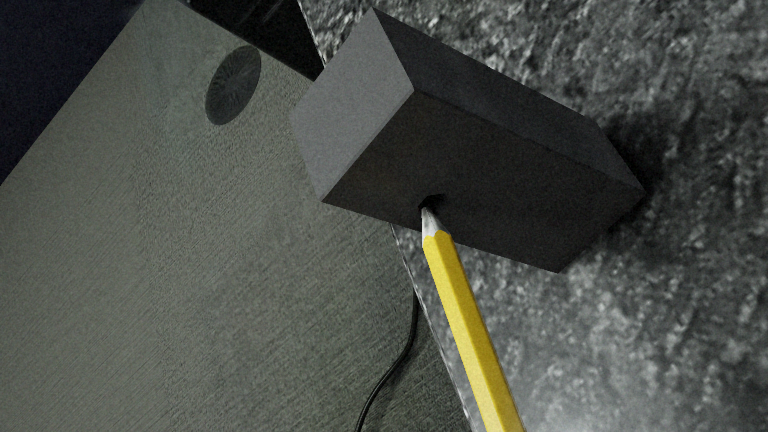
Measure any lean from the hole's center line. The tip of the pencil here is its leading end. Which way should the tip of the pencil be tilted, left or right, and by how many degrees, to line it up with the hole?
Left, 3.7 degrees

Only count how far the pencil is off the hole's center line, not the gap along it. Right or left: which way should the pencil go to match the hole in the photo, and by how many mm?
Right, 2 mm

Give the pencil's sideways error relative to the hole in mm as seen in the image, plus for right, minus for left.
-2 mm

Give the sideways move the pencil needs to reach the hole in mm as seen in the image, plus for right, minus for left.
+2 mm

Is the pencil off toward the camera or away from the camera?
toward the camera
